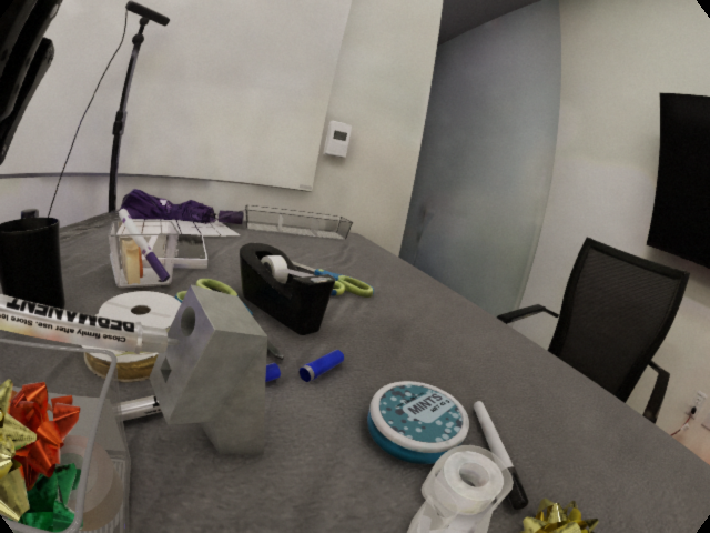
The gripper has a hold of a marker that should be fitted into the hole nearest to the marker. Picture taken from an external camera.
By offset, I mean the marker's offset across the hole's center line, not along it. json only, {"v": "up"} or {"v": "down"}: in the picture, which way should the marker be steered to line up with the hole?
{"v": "up"}

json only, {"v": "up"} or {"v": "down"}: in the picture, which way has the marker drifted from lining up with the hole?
{"v": "down"}

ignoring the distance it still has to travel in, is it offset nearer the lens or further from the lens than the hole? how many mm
further from the lens, 3.2 mm

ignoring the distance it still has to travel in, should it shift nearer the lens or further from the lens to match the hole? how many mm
nearer the lens, 3.2 mm

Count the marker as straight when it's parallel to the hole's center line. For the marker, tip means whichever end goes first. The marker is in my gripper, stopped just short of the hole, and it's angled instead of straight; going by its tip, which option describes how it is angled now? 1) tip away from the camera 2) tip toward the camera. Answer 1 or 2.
2

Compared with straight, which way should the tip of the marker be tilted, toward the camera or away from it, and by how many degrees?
Away from the camera, 4°

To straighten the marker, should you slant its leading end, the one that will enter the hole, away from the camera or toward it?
away
